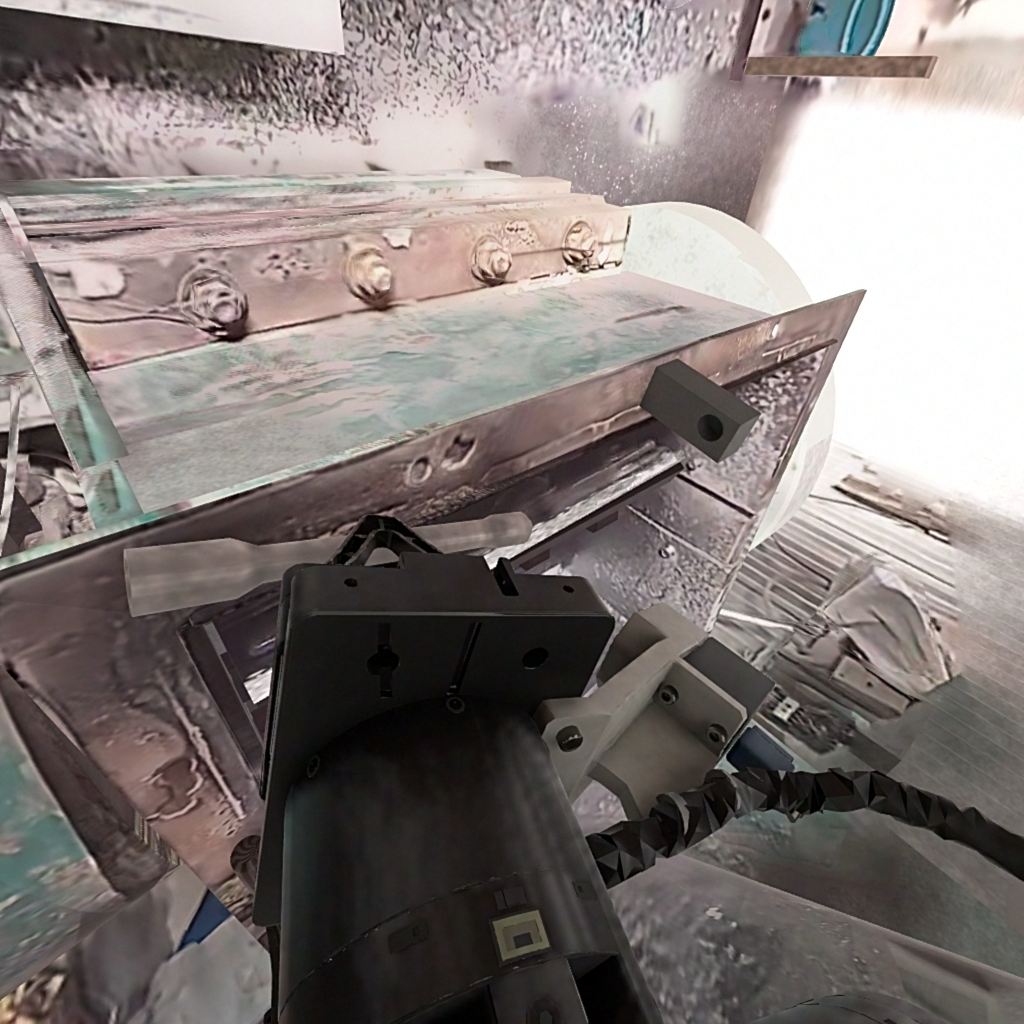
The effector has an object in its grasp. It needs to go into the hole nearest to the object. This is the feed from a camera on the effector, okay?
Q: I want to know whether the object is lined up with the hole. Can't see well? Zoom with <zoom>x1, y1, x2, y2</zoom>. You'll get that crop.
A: <zoom>380, 200, 830, 650</zoom>
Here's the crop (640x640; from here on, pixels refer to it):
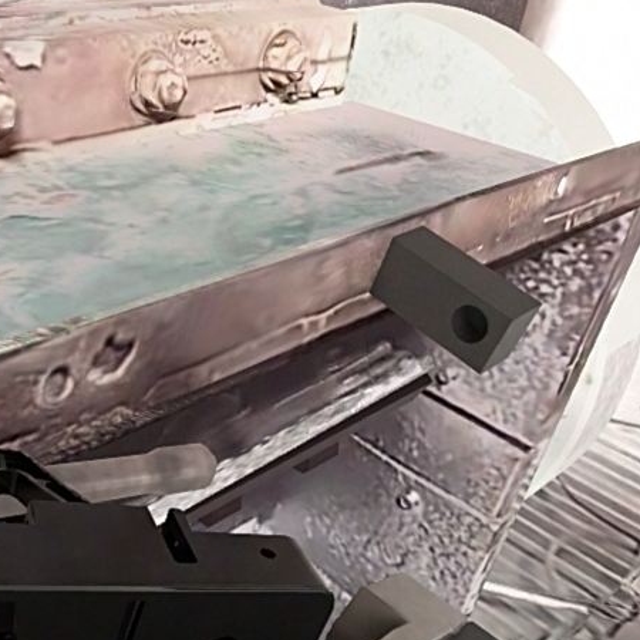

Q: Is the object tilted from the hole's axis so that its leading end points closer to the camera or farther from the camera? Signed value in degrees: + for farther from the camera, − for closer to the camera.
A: 10.4

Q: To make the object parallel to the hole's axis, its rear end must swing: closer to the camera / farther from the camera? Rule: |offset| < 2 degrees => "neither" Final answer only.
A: farther

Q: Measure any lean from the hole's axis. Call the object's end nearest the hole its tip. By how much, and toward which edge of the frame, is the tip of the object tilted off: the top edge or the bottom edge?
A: 15.0° toward the bottom edge

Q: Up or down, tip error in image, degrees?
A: Down 15.0°
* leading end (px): [206, 465]
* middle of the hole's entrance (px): [469, 324]
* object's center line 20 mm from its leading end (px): [158, 472]
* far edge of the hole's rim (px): [453, 332]
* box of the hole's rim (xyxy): [451, 304, 488, 343]
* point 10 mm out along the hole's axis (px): [456, 331]
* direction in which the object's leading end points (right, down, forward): [0.76, -0.08, 0.65]
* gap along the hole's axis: 156 mm
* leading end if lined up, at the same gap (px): [206, 466]
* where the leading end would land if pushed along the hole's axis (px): [469, 323]
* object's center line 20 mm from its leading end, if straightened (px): [158, 491]
